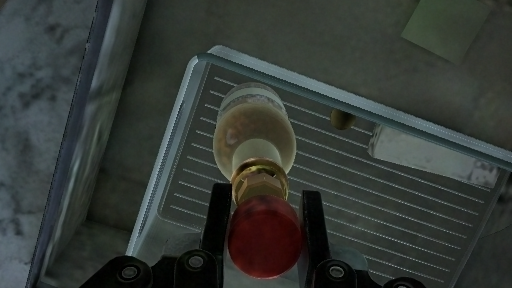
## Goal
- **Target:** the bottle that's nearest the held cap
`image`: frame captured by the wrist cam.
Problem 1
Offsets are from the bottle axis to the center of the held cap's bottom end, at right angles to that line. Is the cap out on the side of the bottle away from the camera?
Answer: No
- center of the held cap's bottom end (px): [264, 227]
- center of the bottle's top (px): [262, 203]
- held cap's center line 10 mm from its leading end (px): [265, 240]
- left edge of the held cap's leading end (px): [229, 231]
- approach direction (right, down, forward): [-0.03, -0.26, 0.97]
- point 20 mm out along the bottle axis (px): [264, 223]
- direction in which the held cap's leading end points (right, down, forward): [-0.01, -0.27, 0.96]
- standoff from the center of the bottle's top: 31 mm
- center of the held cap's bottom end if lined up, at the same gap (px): [265, 236]
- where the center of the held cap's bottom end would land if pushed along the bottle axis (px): [261, 195]
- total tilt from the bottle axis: 2°
